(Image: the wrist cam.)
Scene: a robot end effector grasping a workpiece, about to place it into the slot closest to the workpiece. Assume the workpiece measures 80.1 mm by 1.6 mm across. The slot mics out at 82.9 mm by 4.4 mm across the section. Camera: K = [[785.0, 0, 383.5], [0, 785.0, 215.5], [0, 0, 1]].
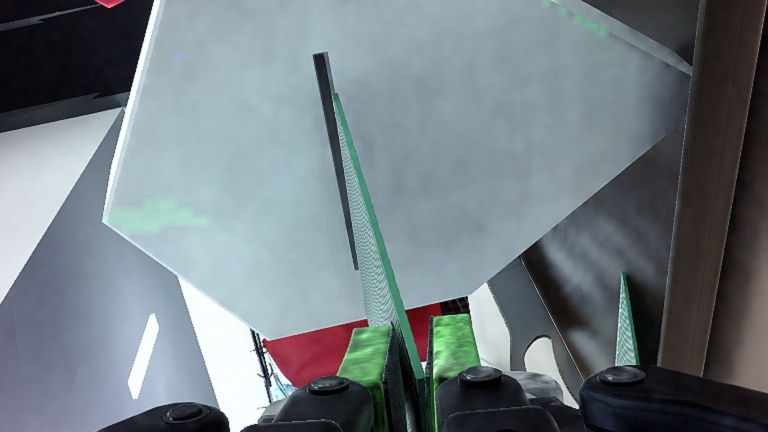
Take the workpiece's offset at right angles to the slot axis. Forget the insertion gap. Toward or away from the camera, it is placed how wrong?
Too far away from the camera
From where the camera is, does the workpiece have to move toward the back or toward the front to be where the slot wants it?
front
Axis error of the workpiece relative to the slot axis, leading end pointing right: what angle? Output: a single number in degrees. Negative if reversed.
0
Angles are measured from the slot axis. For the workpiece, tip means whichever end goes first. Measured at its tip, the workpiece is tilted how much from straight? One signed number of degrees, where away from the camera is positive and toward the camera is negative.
+5°
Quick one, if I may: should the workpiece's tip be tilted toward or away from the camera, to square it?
Toward
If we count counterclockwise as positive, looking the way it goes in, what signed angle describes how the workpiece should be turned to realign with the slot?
2°
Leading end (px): [352, 210]
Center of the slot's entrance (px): [342, 172]
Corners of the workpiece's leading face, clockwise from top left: [332, 93], [337, 92], [369, 308], [364, 309]
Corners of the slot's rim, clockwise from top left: [312, 54], [327, 51], [367, 268], [354, 270]
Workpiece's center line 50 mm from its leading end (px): [377, 306]
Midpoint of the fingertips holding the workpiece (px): [417, 375]
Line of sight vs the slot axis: 34 deg
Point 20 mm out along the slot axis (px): [352, 208]
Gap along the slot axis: 8.9 mm
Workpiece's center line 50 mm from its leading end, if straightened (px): [381, 318]
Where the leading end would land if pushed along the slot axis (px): [348, 194]
